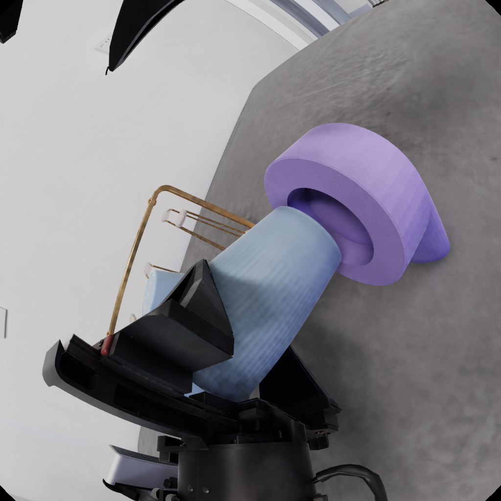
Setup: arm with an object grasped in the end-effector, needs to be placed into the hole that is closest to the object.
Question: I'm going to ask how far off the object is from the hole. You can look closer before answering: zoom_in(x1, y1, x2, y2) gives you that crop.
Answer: zoom_in(150, 80, 410, 340)
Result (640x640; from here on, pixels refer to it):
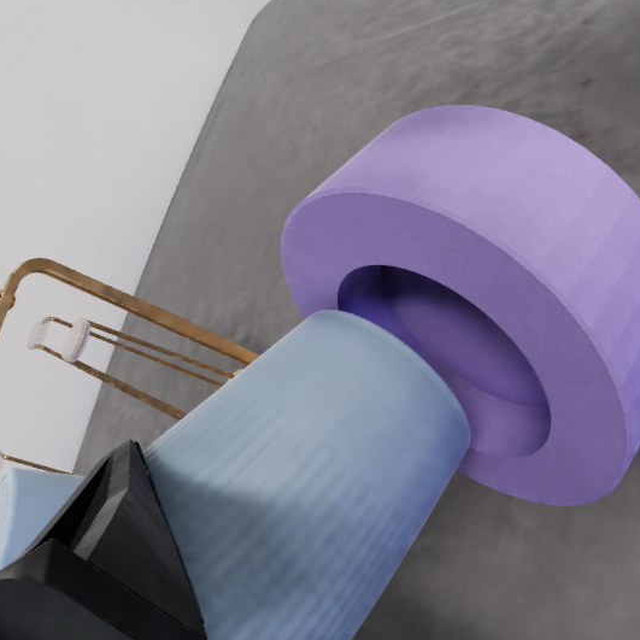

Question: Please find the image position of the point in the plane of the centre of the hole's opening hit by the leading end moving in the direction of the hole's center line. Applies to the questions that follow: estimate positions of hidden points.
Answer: [390, 380]

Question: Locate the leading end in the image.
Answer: [387, 383]

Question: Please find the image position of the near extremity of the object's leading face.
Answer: [414, 348]

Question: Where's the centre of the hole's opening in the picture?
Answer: [437, 369]

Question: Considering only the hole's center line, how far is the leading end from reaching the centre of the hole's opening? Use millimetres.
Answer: 1 mm

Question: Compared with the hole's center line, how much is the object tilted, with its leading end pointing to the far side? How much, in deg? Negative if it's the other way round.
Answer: -1.4

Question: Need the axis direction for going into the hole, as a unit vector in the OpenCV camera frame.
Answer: [0.67, -0.71, 0.19]

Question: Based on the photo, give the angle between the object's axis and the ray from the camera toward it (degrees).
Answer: 68.5

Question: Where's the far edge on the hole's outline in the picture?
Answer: [404, 405]

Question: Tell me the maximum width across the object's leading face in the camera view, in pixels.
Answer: 205

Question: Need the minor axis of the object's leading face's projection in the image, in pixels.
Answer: 76

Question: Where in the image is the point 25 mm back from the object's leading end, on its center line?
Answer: [331, 450]

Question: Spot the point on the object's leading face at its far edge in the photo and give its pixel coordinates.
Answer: [368, 409]

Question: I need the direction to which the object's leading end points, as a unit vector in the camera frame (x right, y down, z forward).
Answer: [0.67, -0.73, 0.17]

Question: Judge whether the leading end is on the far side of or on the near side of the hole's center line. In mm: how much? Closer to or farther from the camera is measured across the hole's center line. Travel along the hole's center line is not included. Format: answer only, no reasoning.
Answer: 24 mm to the far side

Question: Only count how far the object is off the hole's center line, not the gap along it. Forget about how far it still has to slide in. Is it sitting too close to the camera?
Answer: No
